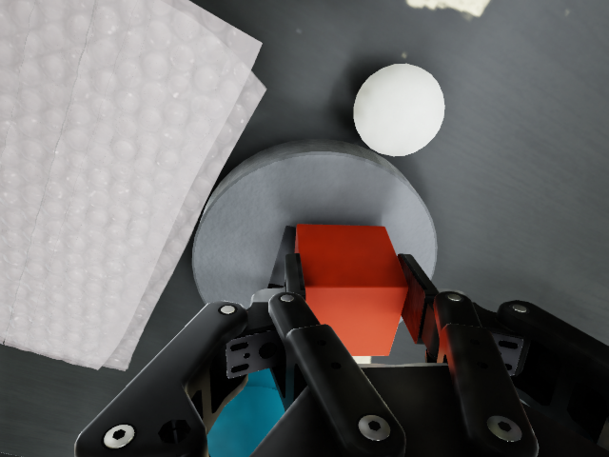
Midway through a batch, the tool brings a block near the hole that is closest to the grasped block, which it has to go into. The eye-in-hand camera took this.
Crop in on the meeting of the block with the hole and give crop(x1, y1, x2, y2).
crop(200, 130, 440, 370)
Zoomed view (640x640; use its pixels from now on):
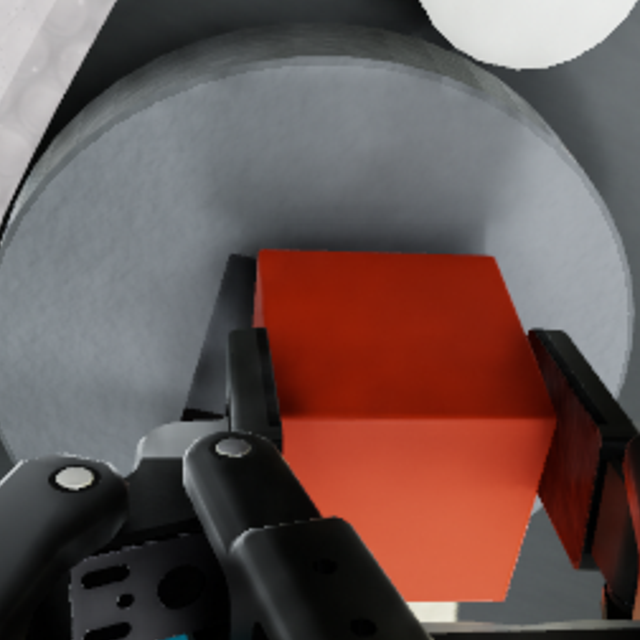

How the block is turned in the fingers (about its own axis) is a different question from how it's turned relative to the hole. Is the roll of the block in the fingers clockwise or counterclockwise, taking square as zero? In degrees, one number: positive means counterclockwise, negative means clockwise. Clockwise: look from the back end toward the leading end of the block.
-1.1

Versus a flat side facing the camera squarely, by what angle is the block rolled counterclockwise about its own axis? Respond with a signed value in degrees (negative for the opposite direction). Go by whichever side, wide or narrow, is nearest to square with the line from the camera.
-15.3

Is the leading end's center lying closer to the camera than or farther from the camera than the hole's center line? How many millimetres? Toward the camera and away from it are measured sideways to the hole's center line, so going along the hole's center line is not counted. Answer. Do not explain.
8 mm closer

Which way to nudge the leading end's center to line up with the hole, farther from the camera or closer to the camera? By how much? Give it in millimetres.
8 mm farther

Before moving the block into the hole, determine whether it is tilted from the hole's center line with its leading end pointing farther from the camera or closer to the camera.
Closer

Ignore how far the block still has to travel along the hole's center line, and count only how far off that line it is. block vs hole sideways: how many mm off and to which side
11 mm, right

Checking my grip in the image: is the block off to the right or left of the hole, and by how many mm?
Right, 11 mm

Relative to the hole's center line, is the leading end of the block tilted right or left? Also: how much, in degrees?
0.9 degrees right

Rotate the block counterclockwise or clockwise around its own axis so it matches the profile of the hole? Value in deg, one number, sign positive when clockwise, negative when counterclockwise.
12.1

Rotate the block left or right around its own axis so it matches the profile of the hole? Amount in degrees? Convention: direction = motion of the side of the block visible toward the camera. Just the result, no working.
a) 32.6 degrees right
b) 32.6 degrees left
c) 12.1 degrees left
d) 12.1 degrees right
d

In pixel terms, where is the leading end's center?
[363, 343]

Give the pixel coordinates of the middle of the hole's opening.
[311, 372]

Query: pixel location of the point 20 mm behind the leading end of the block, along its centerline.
[377, 414]

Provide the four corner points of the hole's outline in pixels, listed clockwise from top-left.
[230, 252], [455, 301], [381, 475], [175, 438]

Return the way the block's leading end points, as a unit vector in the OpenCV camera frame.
[-0.06, -0.57, 0.82]

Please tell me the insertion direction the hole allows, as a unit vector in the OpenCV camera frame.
[-0.06, -0.49, 0.87]

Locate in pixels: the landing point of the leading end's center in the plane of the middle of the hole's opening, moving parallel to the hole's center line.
[360, 330]
